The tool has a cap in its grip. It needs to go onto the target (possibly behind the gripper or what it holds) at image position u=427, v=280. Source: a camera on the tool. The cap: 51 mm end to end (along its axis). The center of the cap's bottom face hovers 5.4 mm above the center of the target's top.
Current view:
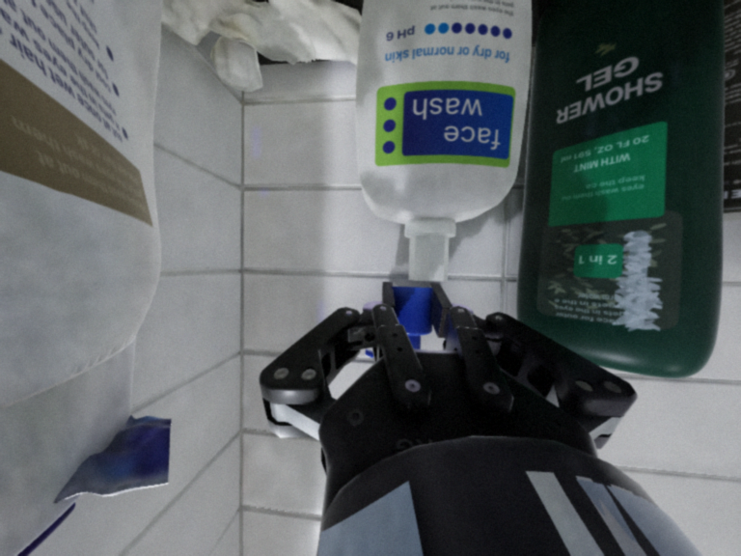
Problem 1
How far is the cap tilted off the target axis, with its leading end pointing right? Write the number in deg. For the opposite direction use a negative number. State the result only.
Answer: -1

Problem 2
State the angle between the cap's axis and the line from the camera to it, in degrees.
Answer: 90 degrees

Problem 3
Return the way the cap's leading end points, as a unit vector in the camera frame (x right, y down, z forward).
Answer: [0.03, -1.00, 0.04]

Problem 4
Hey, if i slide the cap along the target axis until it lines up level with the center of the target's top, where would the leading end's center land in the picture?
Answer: (411, 279)

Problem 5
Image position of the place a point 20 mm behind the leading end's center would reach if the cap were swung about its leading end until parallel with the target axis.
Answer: (410, 315)
